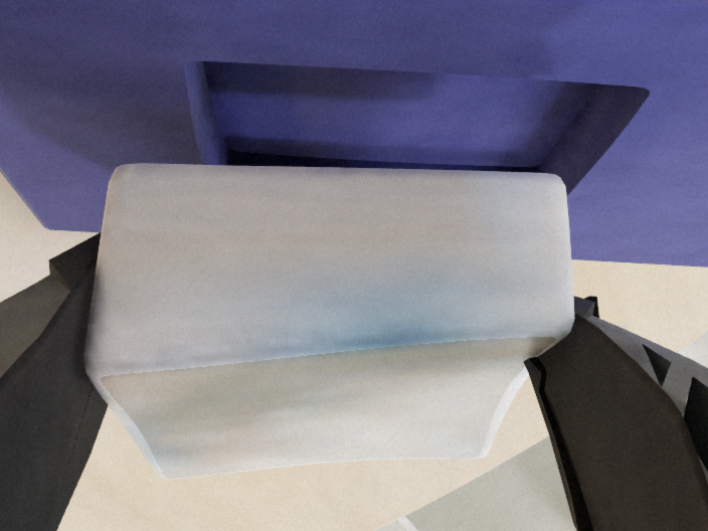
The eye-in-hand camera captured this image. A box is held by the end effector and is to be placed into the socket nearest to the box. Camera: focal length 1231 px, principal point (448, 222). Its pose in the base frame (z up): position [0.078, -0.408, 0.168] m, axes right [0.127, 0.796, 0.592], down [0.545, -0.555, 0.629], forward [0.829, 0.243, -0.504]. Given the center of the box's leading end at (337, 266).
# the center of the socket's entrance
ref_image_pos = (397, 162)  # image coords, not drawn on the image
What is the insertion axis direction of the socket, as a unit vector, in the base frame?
[-0.30, 0.62, -0.72]
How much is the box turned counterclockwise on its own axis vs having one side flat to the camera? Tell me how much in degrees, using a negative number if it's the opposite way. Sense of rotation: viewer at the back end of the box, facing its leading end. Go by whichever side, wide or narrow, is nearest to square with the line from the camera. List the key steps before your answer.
Across its leading end, its midline runs from (143, 260) to (526, 272)
Square to the camera, that would run from (142, 260) to (526, 272)
So it's rolled about 1° counterclockwise
=> +1
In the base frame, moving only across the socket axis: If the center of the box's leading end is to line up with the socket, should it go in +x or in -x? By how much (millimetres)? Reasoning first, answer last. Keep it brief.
Move right ≈ 7.5 mm, along [0.21, 0.78, 0.59]
Move away from the camera ≈ 0.5 mm, along [0.93, 0.02, -0.36]
x: 7.5 × 0.21 + 0.5 × 0.93 = 2.0 mm
=> +x, 2.0 mm
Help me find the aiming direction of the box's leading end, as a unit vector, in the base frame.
[-0.15, 0.60, -0.78]
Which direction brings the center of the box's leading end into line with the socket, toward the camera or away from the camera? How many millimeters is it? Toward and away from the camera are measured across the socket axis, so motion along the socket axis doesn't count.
Away, 0.5 mm
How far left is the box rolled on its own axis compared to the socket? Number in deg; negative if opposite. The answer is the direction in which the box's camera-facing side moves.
+1
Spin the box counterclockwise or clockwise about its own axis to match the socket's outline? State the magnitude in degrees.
Clockwise, 1°
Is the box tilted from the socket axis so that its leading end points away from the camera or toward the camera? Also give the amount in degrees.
Away, 9°
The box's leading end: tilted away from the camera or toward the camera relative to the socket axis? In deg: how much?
Away, 9°
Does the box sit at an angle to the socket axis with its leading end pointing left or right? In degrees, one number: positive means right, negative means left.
-1
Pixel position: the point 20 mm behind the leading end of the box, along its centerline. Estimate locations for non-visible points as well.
(332, 412)
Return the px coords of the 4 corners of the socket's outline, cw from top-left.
(173, 53), (654, 87), (547, 235), (216, 215)
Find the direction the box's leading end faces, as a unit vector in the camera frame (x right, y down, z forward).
[0.00, -0.91, 0.41]
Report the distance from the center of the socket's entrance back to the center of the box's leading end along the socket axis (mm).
15.1 mm
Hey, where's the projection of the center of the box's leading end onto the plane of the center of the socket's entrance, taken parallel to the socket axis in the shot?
(343, 158)
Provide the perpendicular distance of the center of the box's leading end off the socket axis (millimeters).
7.5 mm
